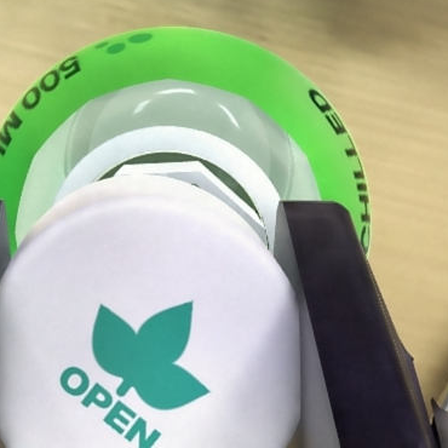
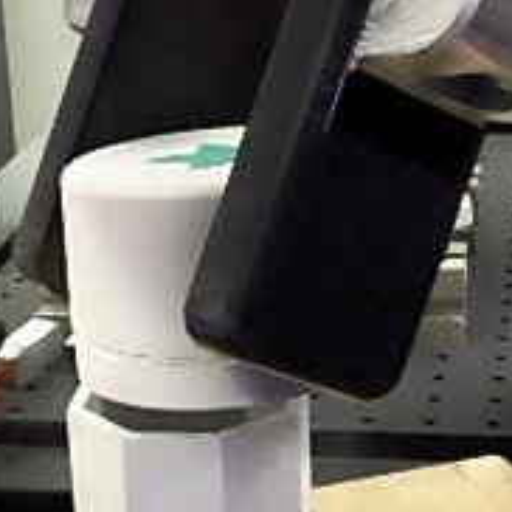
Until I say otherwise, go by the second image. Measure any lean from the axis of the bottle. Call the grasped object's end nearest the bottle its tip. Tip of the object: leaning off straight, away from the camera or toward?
Toward
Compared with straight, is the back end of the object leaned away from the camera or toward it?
Away from the camera
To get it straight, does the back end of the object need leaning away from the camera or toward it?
Toward the camera
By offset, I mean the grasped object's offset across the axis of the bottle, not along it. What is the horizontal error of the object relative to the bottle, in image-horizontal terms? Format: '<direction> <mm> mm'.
right 4.1 mm
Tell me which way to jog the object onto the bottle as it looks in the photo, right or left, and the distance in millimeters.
Left, 4.1 millimeters
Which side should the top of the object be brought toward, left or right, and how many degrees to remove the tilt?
Right, 2°
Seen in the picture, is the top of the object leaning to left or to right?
left
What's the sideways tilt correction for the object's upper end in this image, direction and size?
Right, 2°
